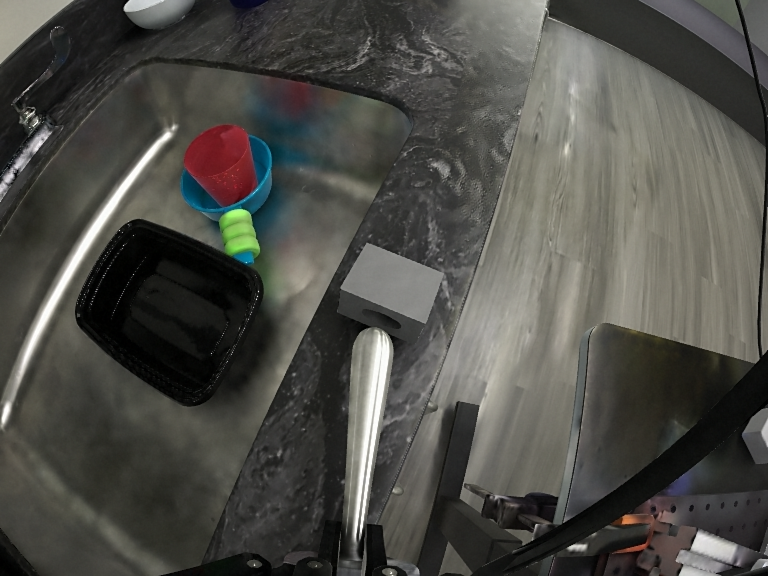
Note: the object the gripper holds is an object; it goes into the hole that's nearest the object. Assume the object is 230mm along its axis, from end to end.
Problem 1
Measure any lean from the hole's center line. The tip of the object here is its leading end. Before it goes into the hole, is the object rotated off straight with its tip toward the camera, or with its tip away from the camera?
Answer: It's rotated with its tip toward the camera.
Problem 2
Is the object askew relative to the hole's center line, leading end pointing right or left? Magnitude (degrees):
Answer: left, 17°
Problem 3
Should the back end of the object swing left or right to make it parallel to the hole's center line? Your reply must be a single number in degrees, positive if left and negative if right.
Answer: 17
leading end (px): (375, 327)
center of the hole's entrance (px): (381, 319)
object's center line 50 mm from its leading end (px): (365, 424)
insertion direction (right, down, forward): [0.35, -0.71, 0.61]
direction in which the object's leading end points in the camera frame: [0.09, -0.85, 0.52]
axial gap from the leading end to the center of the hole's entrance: 7.5 mm
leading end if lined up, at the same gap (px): (376, 330)
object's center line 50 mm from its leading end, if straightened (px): (335, 413)
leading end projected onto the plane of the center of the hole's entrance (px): (380, 316)
